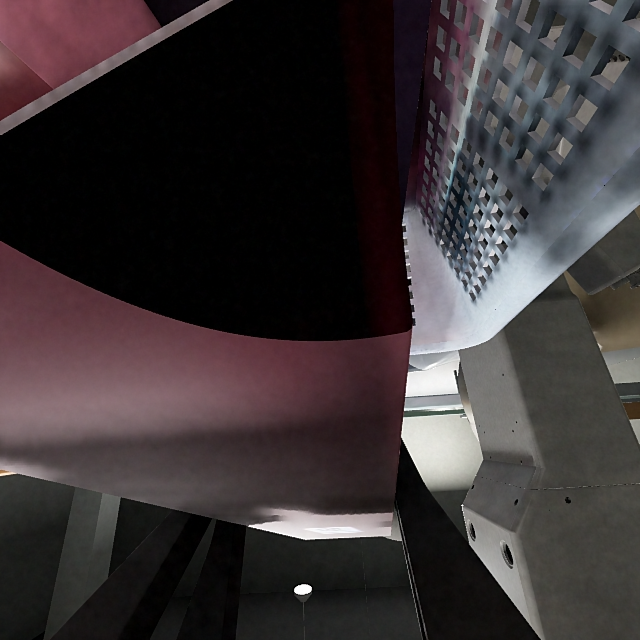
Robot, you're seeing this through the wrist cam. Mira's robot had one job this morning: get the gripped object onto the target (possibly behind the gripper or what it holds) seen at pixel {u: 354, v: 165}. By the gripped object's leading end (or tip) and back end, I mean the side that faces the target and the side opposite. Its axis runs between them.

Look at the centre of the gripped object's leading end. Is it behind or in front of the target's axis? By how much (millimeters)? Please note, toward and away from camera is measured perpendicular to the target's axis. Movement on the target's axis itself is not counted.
behind, 19.3 mm
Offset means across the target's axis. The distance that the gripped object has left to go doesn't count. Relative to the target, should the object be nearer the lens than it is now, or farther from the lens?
Nearer
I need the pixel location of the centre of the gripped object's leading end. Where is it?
[308, 365]
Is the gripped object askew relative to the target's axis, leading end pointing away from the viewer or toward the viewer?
away
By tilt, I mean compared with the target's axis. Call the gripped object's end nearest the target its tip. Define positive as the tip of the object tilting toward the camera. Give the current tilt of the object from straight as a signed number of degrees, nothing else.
-17.2
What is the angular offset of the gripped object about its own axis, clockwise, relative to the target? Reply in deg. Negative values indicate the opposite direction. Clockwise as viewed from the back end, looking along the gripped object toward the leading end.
0.0
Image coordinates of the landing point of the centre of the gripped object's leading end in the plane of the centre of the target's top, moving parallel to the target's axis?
[301, 201]
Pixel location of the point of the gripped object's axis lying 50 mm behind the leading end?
[309, 497]
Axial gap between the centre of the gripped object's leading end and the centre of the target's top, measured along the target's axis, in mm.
90.6 mm
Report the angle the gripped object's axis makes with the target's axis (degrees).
17.2°
